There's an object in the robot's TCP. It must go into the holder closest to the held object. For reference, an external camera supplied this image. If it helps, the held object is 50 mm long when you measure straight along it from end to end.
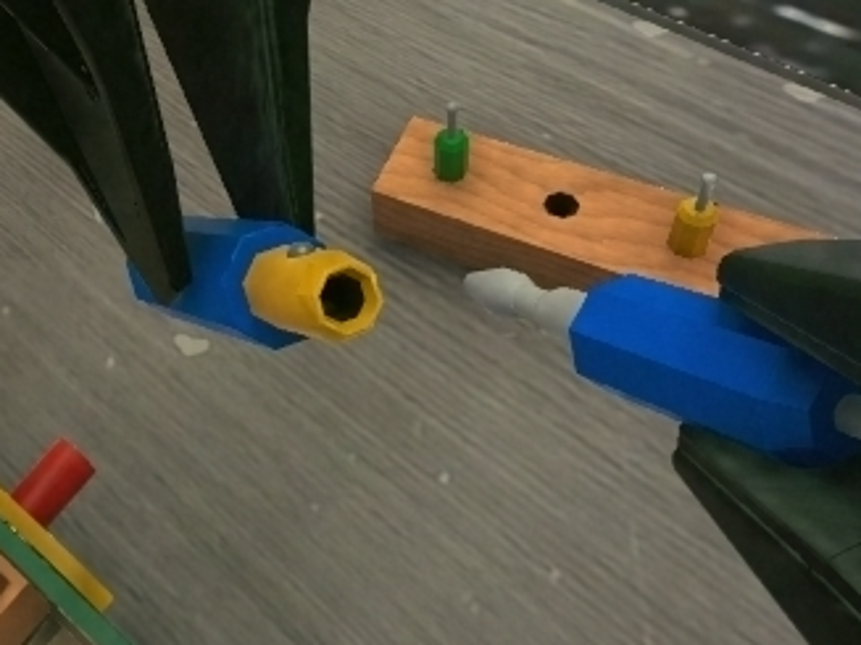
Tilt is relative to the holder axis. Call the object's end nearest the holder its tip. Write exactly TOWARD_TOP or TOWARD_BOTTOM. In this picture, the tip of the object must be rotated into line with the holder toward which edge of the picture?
TOWARD_BOTTOM
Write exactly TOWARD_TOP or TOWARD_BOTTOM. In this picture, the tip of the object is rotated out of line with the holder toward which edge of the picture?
TOWARD_TOP
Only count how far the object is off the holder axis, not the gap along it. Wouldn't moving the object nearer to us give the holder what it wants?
No
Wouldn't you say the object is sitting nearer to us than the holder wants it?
Yes
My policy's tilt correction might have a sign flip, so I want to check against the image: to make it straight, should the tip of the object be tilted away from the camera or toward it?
The tip should be tilted away from the camera.
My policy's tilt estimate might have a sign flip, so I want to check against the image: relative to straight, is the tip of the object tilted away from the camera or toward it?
The tip is tilted toward the camera.
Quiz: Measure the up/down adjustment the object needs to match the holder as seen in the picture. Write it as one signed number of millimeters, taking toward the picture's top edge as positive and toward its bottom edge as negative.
-4.4 mm
